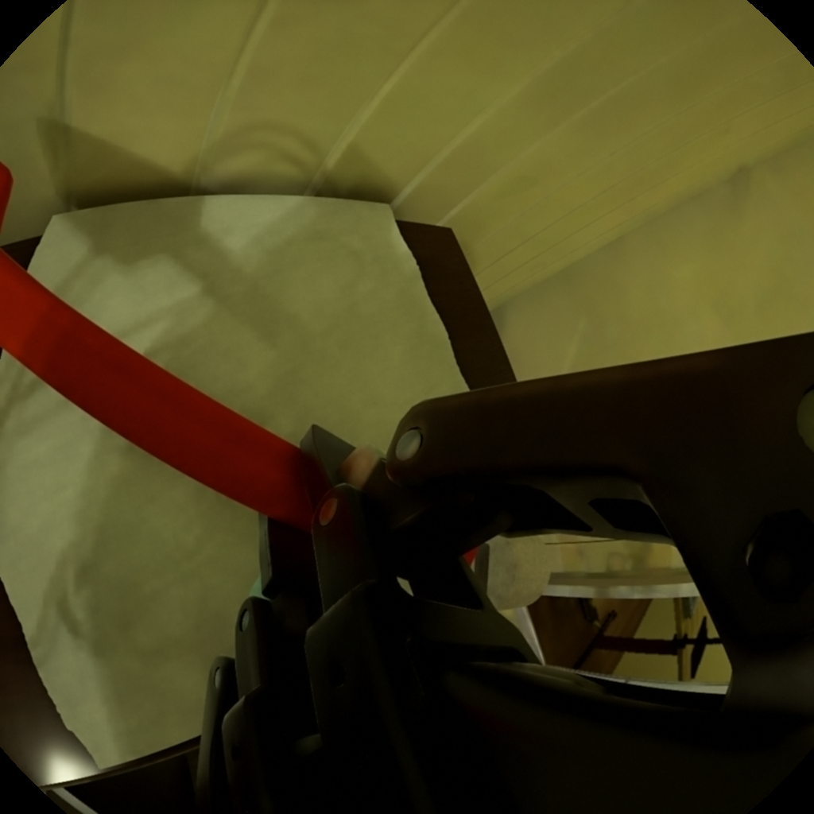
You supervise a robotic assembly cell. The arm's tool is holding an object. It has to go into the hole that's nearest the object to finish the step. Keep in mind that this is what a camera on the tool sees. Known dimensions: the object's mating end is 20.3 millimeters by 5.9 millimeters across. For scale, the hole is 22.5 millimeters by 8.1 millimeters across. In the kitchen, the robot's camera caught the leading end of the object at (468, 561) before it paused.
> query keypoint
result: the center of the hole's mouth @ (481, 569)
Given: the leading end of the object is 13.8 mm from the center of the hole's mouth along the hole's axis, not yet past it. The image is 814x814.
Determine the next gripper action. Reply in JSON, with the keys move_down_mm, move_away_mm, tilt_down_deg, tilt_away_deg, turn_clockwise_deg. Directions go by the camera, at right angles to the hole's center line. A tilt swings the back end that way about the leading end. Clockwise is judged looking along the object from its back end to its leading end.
{"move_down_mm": 3.4, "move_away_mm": 6.0, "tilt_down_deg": 12, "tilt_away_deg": 7, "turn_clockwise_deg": -14}
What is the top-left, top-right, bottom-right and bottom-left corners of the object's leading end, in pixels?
(471, 537), (482, 541), (464, 585), (453, 580)
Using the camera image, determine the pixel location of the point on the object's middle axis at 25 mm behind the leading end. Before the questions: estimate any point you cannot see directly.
(423, 544)
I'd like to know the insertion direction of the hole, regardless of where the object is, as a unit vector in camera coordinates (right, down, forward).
[0.81, 0.28, 0.51]
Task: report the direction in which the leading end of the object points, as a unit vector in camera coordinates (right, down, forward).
[0.71, 0.49, 0.51]
